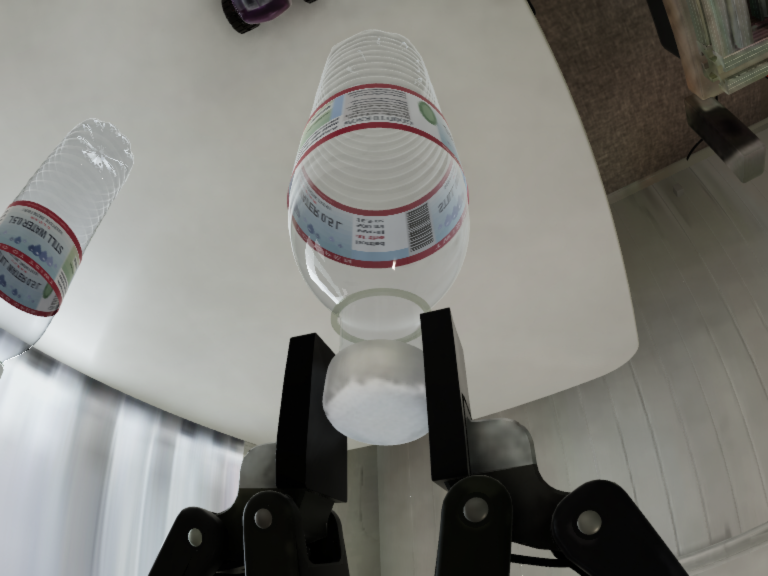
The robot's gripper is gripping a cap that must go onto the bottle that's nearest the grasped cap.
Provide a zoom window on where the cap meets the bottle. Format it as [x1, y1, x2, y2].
[290, 280, 490, 480]
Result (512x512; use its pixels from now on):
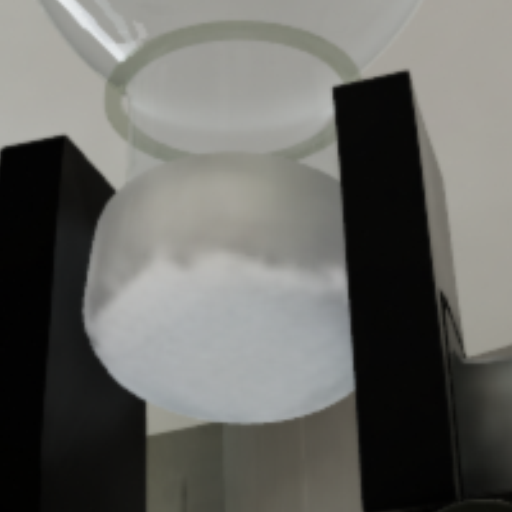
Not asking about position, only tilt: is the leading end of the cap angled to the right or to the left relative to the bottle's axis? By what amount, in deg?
4.7° right
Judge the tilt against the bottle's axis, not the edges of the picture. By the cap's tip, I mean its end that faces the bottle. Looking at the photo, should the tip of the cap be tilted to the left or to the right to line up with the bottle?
To the left.
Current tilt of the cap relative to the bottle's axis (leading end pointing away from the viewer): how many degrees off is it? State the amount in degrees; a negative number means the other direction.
16.4
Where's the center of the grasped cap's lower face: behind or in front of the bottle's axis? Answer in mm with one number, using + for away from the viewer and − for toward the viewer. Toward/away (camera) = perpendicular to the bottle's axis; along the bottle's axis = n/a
0.1
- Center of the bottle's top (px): [237, 189]
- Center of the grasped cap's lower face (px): [240, 254]
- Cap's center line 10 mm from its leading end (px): [234, 335]
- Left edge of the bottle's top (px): [125, 193]
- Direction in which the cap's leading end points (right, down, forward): [0.05, -0.58, 0.82]
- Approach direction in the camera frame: [-0.03, -0.78, 0.62]
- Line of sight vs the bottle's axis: 61.2°
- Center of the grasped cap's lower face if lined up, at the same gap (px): [239, 254]
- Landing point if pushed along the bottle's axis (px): [238, 190]
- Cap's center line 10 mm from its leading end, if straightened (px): [243, 350]
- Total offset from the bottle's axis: 0.1 mm
